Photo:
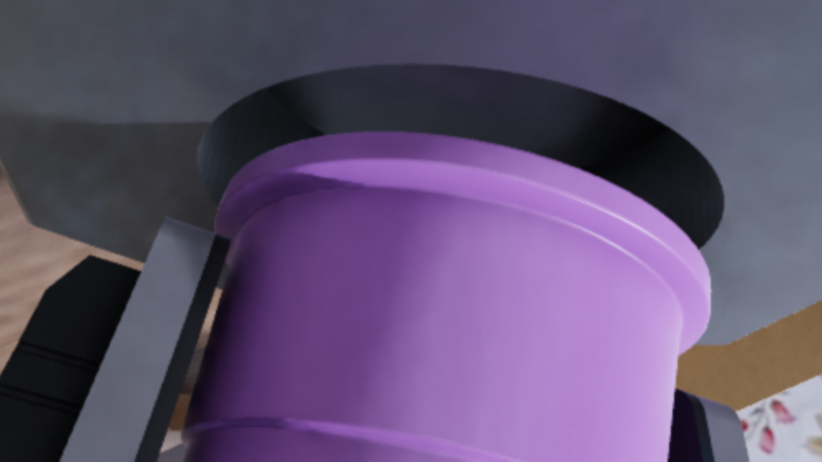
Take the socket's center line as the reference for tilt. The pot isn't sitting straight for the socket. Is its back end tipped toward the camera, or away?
Toward
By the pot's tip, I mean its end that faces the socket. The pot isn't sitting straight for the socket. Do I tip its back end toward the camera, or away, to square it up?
Away
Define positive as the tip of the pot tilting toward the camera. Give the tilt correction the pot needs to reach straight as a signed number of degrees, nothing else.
4
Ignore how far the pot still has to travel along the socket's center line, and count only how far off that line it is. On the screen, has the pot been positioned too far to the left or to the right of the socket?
It has been positioned too far to the right.
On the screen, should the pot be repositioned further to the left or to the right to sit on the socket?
It should be repositioned further to the left.
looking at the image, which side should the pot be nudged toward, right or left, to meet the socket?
left
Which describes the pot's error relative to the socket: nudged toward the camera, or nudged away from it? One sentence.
It's nudged away from the camera.
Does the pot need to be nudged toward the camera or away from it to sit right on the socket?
Toward it
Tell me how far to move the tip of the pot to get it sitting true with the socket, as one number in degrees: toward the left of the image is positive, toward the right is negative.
5°
